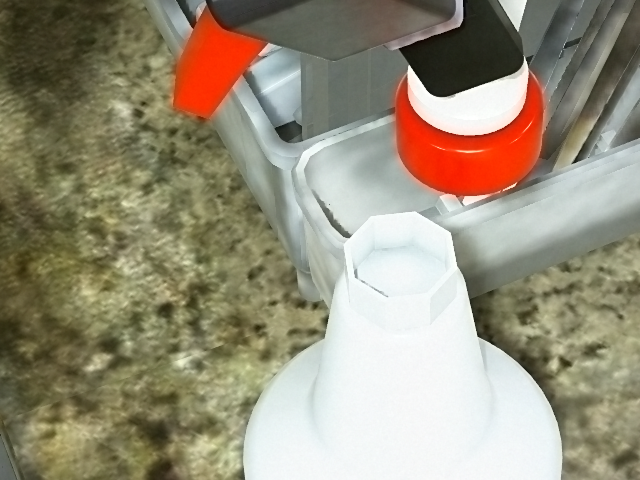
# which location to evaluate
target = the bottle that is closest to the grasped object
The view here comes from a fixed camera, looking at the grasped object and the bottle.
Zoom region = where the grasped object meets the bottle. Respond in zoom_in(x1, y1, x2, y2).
zoom_in(270, 20, 640, 390)
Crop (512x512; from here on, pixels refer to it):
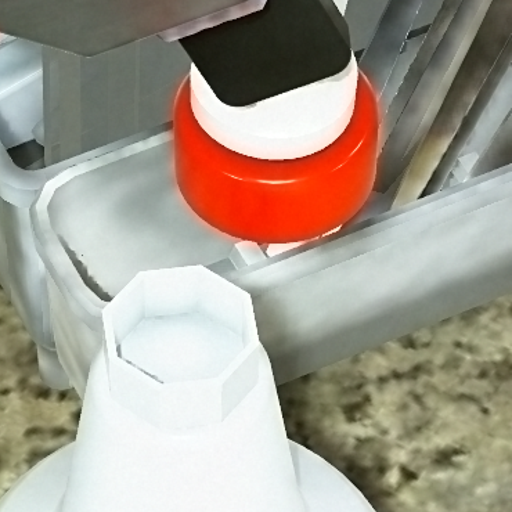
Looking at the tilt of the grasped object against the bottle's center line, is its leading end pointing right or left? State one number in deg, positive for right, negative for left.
1
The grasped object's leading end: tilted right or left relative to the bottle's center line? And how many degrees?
1 deg right
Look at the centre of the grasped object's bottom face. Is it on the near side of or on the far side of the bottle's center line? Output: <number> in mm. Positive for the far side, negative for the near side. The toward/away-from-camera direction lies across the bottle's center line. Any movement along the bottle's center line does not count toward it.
9
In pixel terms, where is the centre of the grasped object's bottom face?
(275, 164)
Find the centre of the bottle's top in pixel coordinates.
(180, 327)
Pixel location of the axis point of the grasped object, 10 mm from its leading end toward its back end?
(275, 125)
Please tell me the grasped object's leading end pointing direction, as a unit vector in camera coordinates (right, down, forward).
[0.04, 0.60, 0.80]
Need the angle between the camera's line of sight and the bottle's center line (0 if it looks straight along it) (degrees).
37
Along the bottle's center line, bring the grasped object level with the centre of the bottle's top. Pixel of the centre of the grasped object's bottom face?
(271, 287)
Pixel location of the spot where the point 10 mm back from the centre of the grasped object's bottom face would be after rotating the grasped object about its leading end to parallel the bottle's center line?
(276, 124)
